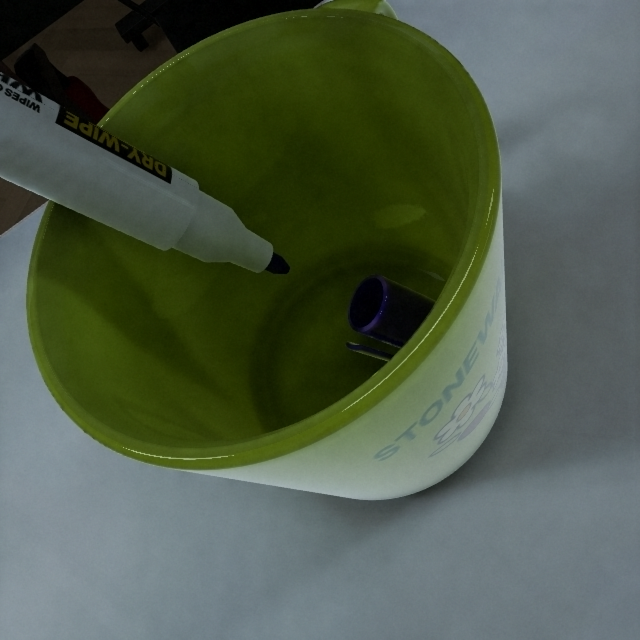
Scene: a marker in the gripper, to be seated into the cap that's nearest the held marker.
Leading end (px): (288, 270)
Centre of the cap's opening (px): (366, 302)
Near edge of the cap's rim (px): (380, 308)
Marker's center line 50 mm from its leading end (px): (65, 158)
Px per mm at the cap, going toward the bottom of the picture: 4.0
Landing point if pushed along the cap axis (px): (366, 302)
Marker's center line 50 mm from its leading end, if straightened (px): (56, 174)

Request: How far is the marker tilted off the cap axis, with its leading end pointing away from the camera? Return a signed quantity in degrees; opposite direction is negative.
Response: 8

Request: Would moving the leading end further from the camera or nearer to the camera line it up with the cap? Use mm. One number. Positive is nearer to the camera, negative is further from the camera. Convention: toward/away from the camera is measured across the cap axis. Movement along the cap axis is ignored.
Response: -0.2

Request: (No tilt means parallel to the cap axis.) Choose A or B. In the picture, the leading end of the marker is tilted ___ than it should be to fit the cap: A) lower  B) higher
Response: A
